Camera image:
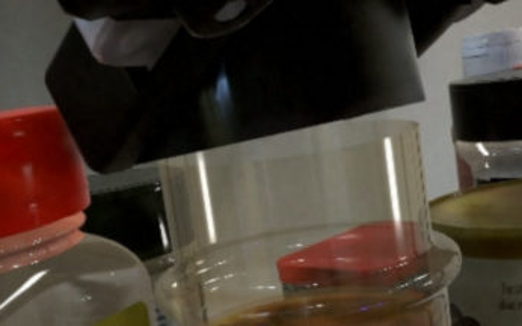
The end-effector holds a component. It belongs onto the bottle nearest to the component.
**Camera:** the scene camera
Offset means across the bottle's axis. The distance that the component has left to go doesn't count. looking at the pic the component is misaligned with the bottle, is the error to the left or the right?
to the left

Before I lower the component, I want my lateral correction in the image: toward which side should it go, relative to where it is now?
The right.

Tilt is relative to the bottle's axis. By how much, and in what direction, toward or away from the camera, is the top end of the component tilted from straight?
5° away from the camera

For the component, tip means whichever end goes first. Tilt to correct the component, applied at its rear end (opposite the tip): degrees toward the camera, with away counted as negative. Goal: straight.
5°

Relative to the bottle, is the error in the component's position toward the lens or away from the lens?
Away from the lens

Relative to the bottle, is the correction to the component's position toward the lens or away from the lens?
Toward the lens

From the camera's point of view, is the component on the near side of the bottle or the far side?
The far side.

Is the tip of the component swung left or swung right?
It's swung right.

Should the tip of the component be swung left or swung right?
It should be swung left.

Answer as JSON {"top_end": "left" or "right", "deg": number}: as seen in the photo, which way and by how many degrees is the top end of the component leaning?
{"top_end": "left", "deg": 4}
